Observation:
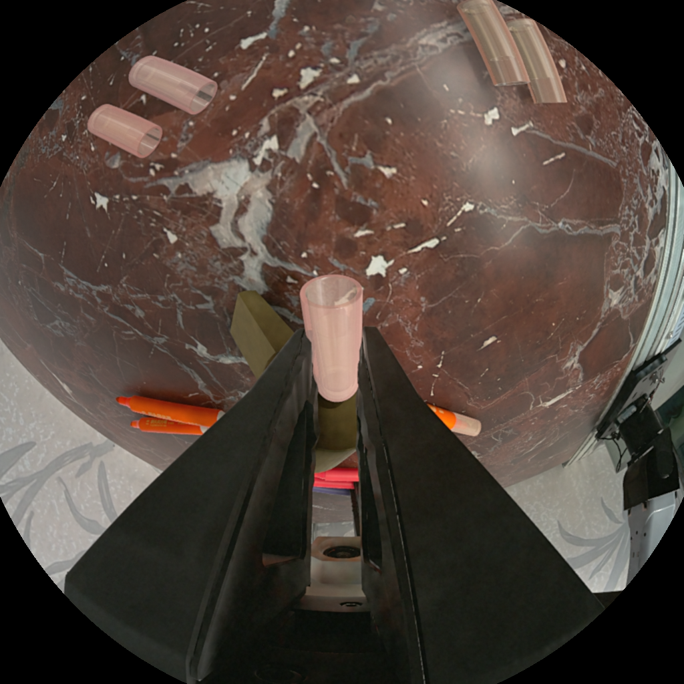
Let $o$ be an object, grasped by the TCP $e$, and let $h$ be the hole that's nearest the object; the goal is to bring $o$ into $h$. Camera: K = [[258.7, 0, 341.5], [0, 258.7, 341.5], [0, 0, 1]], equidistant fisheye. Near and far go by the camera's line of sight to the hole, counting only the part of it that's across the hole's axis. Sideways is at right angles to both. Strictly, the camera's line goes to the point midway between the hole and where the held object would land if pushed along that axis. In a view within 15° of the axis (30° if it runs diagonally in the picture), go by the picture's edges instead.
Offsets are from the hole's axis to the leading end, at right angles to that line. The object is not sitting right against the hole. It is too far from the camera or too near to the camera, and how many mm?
Too near to the camera, by 3.0 mm.

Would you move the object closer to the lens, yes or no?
No

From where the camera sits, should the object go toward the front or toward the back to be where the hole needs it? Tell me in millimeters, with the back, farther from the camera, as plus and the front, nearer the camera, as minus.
+3.0 mm

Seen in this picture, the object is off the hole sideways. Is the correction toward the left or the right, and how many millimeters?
Toward the left, 1.8 mm

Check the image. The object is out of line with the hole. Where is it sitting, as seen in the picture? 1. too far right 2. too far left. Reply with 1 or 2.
1

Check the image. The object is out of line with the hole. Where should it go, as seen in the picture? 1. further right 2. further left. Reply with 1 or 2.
2

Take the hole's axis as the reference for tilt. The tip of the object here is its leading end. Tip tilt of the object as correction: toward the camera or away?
As correction, the tip should be tilted 15° toward the camera.

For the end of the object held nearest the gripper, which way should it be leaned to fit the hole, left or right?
right
